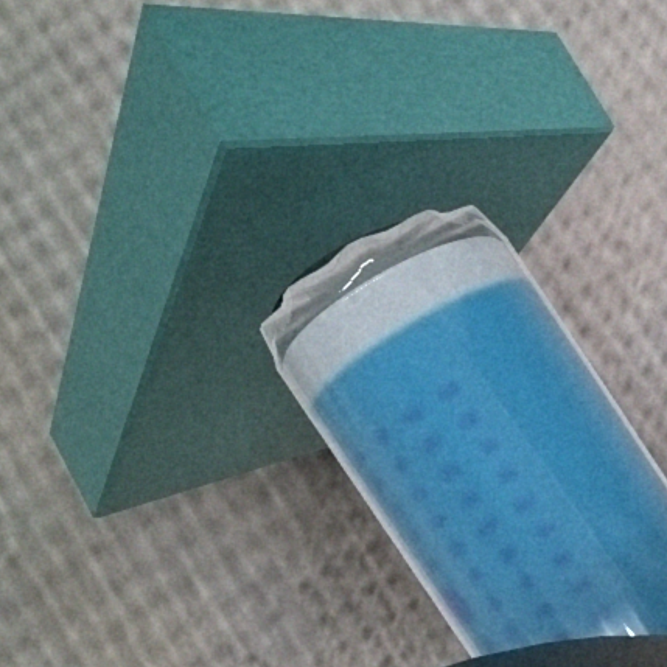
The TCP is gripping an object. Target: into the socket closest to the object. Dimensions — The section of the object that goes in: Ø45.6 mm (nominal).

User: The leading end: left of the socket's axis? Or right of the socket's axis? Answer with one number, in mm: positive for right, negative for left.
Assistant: 0

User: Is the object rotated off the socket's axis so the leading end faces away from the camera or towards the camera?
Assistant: Towards

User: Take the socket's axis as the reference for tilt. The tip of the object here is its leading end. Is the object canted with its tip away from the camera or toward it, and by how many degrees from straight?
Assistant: Tip toward the camera, 8°

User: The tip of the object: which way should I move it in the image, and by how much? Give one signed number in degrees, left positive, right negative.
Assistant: -4°

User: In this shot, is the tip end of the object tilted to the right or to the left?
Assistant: It's tilted to the left.

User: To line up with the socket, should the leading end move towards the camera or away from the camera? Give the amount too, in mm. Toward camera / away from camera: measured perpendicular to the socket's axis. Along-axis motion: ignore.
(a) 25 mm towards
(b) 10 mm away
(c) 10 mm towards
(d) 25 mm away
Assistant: d

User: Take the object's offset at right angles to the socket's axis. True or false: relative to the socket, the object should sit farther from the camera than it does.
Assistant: True
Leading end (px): [376, 273]
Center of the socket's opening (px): [386, 286]
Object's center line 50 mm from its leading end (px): [532, 508]
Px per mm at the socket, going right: 5.0
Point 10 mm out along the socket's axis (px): [409, 326]
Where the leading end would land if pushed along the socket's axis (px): [353, 234]
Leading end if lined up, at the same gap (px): [406, 321]
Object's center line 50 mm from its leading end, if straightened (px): [515, 515]
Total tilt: 8 degrees
